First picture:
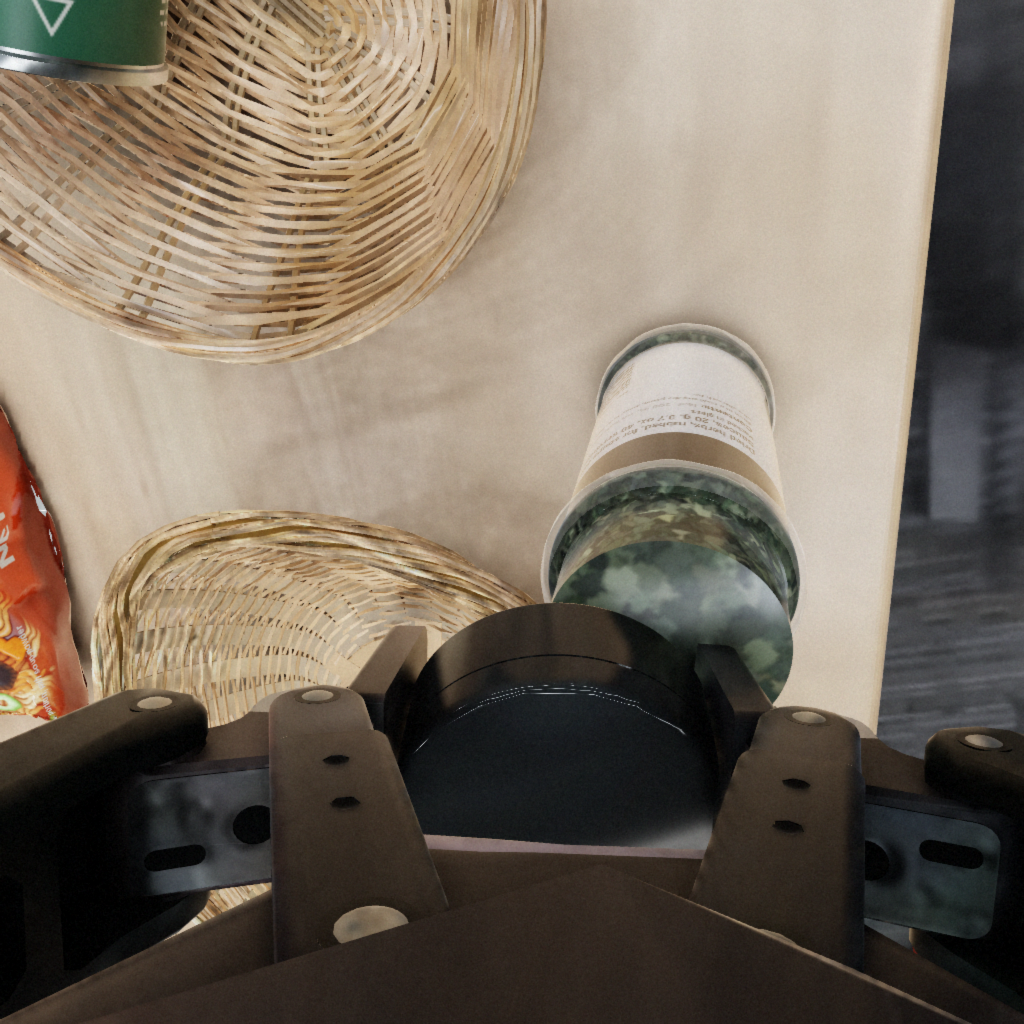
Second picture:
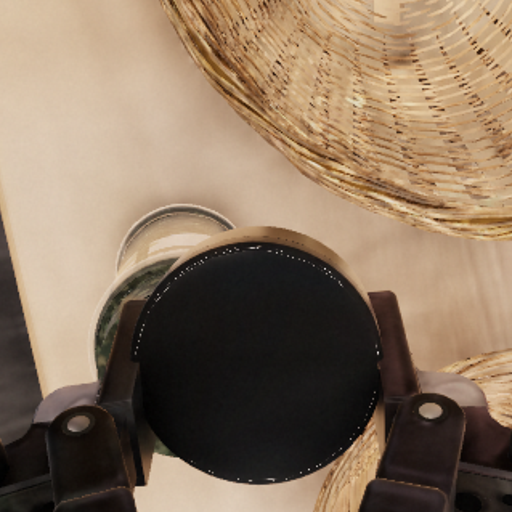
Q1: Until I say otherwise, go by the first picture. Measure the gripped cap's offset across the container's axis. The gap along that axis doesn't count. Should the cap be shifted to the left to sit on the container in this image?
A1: No
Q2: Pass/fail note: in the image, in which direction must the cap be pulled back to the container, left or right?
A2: Right
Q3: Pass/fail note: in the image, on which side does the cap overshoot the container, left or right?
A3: Left
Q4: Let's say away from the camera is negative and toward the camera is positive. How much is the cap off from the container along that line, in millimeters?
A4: -11.3 mm
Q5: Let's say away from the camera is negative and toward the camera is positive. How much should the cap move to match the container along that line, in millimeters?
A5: +11.3 mm
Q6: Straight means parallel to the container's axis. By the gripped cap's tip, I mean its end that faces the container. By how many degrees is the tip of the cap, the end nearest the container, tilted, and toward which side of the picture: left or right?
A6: 9° to the left
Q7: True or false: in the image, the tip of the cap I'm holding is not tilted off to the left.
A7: False
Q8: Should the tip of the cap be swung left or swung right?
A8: It should be swung right.
